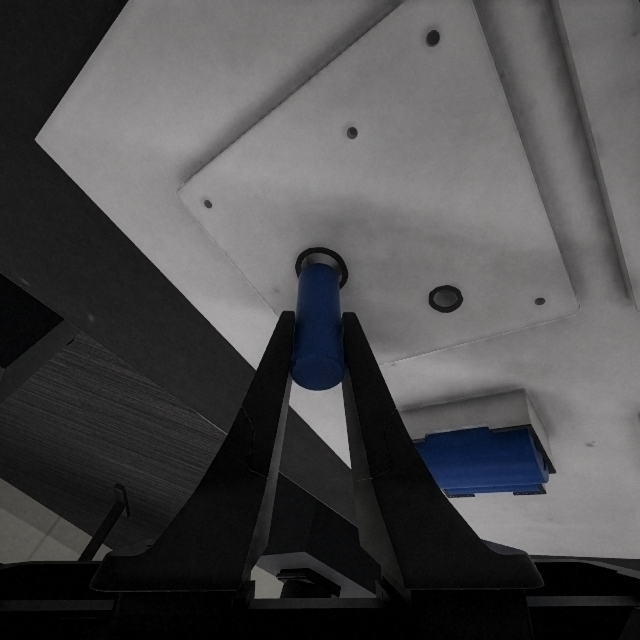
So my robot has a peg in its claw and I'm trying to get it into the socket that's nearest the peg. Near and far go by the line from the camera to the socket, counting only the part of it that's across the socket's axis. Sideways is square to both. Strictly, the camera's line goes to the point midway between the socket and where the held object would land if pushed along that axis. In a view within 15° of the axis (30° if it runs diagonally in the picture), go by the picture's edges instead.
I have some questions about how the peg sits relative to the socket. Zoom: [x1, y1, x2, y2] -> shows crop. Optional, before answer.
[190, 230, 380, 420]
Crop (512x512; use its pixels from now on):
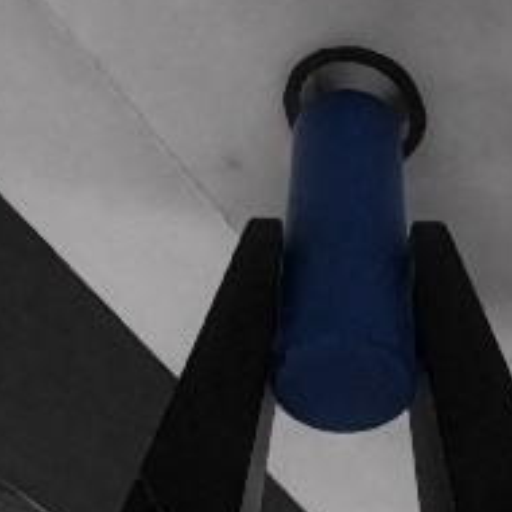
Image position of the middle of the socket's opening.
(353, 112)
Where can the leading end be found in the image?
(347, 134)
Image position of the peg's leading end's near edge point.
(366, 89)
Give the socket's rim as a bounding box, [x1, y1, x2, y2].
[299, 62, 409, 159]
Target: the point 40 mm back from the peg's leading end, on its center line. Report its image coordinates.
(345, 325)
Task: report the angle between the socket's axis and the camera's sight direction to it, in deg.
36°
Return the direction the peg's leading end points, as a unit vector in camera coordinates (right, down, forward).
[0.00, -0.64, 0.77]
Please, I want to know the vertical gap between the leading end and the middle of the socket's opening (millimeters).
3 mm
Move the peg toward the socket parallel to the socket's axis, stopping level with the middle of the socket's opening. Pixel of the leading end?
(352, 122)
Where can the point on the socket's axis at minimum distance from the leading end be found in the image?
(347, 124)
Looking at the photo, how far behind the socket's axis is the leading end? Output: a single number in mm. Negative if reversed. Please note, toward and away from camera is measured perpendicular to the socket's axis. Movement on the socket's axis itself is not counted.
2
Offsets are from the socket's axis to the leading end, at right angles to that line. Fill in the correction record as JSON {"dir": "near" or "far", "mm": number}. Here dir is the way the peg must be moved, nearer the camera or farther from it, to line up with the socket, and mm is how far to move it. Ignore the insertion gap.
{"dir": "near", "mm": 2}
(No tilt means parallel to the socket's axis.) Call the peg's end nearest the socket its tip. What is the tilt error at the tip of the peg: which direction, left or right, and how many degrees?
Left, 13°
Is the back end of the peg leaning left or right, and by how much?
Right, 13°
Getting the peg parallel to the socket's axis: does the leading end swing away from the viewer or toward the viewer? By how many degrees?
toward, 6°
